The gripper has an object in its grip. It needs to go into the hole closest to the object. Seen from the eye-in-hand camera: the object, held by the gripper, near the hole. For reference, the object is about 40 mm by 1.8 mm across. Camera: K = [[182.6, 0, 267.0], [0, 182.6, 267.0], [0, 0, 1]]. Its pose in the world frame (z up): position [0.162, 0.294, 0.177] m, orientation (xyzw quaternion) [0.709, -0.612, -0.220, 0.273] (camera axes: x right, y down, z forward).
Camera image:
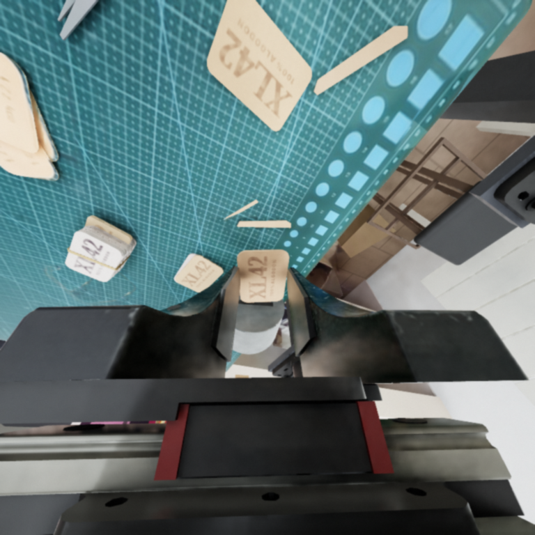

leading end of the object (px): x=262, y=301
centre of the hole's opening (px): x=252, y=302
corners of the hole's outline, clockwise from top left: x=232, y=299, x=273, y=302, x=273, y=306, x=231, y=303
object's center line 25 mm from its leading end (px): x=262, y=282
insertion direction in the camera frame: [-0.15, 0.75, 0.65]
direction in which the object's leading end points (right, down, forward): [-0.04, 0.76, 0.65]
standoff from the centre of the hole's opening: 16.6 mm

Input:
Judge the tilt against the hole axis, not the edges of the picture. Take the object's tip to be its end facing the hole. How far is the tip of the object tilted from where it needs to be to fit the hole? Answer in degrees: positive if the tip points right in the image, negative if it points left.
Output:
+7°

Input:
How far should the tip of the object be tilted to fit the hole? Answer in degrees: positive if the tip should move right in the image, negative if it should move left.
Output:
-7°

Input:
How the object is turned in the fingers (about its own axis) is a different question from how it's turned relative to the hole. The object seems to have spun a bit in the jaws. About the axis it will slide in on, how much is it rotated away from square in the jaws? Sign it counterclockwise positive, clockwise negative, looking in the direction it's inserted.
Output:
4°

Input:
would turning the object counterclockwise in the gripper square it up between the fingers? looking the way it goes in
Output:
no

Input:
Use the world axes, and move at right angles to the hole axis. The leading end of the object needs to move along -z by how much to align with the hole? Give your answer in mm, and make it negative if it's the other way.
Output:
10.3

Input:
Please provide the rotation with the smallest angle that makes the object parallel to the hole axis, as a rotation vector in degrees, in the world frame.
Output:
[0, 0, -7]

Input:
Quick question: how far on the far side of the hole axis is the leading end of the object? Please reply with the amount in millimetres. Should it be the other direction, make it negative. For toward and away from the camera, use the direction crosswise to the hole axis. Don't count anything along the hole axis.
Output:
-9.3

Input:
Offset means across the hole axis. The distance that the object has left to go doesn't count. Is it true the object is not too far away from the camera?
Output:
Yes

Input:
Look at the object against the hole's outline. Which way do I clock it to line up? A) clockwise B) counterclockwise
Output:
A

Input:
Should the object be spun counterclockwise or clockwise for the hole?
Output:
Clockwise

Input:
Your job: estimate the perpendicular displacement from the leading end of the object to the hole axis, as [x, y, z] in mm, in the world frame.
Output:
[0.0, 7.4, -10.3]

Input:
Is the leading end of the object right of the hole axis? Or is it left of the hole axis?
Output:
right

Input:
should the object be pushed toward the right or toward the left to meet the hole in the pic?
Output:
toward the left
